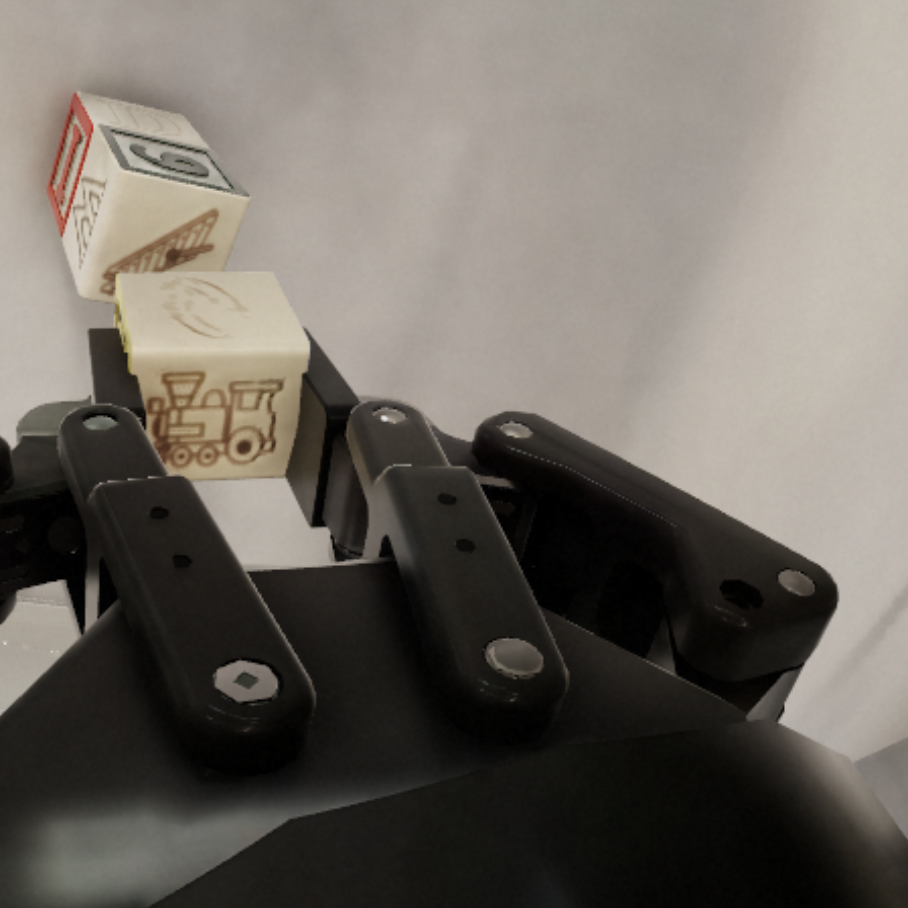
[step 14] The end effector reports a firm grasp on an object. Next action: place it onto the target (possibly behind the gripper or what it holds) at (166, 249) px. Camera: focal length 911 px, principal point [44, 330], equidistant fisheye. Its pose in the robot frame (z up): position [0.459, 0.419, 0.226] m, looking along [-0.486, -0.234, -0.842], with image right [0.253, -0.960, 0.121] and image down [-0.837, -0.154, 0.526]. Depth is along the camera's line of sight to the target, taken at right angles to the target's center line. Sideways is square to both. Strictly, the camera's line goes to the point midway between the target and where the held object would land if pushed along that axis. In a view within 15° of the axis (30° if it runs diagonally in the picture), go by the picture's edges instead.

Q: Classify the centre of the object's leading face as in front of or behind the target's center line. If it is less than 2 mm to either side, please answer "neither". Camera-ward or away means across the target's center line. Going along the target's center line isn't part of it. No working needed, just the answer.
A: behind
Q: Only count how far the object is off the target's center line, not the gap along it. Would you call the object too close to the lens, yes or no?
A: No
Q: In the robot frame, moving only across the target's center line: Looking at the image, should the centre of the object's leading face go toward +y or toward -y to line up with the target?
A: +y
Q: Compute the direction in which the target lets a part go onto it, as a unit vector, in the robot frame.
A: [0.00, 0.00, -1.00]
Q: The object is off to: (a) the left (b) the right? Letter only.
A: a
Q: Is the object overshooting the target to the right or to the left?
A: left
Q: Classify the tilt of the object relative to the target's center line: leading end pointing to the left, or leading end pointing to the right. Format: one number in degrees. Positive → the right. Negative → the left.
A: 4
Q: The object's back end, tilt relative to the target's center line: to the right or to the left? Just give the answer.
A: left
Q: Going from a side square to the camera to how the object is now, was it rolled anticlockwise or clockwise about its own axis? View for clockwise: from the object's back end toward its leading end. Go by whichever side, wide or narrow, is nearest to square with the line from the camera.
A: clockwise
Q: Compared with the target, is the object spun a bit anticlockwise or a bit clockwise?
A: anticlockwise
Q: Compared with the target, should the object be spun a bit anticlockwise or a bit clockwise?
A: clockwise
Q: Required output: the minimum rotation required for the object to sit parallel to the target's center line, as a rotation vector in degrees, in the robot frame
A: [7, -1, 0]
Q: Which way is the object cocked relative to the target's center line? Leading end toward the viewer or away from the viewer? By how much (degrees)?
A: away, 5°
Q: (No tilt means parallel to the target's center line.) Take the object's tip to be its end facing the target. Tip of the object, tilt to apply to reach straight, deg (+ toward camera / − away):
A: 5°
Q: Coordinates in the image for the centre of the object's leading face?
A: [190, 334]
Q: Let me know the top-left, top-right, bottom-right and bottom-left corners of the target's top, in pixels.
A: [120, 168], [254, 198], [206, 322], [79, 299]
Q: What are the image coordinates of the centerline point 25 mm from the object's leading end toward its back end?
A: [212, 406]
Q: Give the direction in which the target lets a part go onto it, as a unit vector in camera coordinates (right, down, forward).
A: [-0.12, -0.53, 0.84]
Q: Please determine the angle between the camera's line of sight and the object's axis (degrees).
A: 31°
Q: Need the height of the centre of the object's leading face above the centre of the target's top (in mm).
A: 21.7 mm
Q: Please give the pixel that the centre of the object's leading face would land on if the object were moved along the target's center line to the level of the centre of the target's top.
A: [164, 280]
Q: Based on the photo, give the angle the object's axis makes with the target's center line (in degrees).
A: 7°
